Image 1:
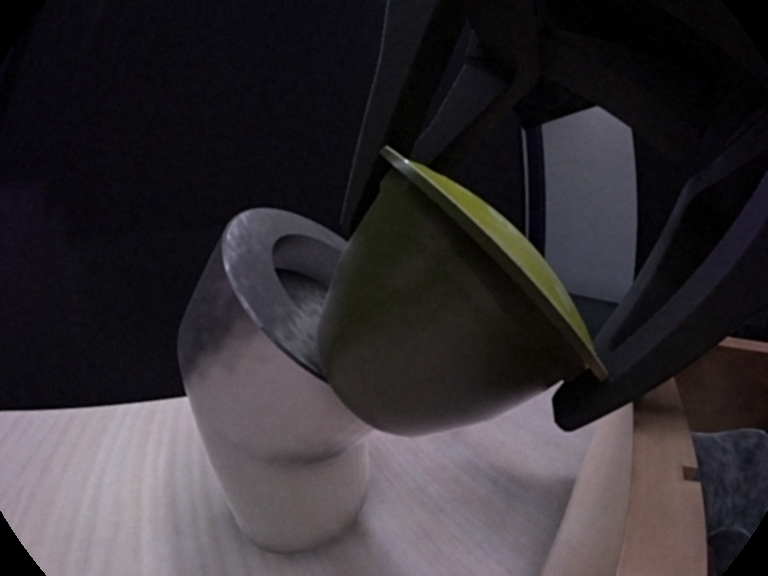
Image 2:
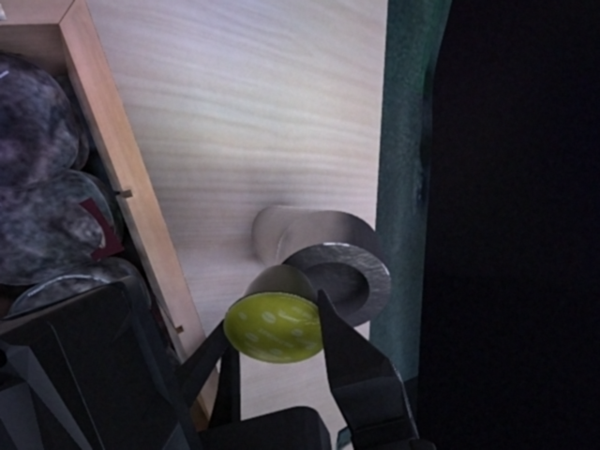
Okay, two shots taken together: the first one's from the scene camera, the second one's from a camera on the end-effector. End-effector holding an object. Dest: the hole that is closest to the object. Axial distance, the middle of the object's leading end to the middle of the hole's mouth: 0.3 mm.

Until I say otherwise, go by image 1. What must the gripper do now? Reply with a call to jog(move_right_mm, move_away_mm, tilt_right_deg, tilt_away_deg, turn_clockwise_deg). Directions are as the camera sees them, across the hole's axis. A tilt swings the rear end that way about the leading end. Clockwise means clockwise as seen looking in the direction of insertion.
jog(-19.2, 22.3, 0, -1, 0)
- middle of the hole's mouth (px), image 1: [344, 289]
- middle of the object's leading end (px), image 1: [373, 377]
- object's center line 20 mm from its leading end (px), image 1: [443, 313]
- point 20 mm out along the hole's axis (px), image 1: [392, 234]
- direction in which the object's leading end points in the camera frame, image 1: [-0.65, 0.69, 0.32]
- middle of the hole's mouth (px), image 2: [331, 291]
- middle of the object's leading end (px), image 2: [282, 282]
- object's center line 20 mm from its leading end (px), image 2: [279, 308]
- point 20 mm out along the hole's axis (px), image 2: [332, 318]
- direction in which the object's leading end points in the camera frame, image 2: [0.03, -0.55, 0.84]
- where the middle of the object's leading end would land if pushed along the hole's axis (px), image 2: [282, 282]
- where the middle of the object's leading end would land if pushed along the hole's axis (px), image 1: [372, 377]

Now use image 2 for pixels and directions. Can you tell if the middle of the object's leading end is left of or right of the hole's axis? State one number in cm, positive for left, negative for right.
2.9

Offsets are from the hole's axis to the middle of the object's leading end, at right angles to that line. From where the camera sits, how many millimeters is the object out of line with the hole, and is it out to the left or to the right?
29 mm, to the left
